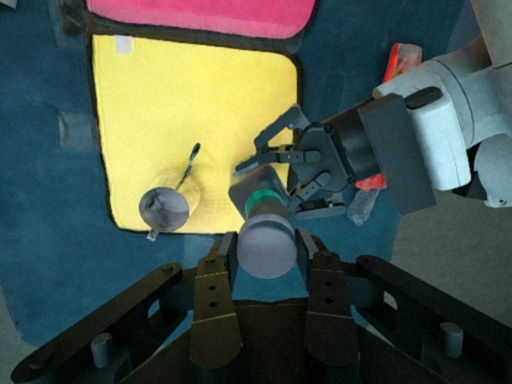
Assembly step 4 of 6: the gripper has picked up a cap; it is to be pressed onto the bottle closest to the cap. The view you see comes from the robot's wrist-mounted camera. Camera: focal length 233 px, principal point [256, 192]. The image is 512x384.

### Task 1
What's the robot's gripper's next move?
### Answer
Tilt the cap's tail end 6 degrees to the right, pivoting on its leading end. Shift the cap 6.3 mm to the right and 6.3 mm away from the viewer. Then push it straight on.
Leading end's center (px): [266, 238]
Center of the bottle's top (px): [273, 233]
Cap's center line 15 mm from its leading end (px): [266, 249]
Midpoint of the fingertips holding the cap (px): [266, 247]
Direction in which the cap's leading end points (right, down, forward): [0.02, -0.33, 0.94]
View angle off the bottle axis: 30 degrees
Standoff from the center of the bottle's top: 14.3 mm
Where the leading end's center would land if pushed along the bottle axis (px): [263, 228]
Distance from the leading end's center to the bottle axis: 8.9 mm
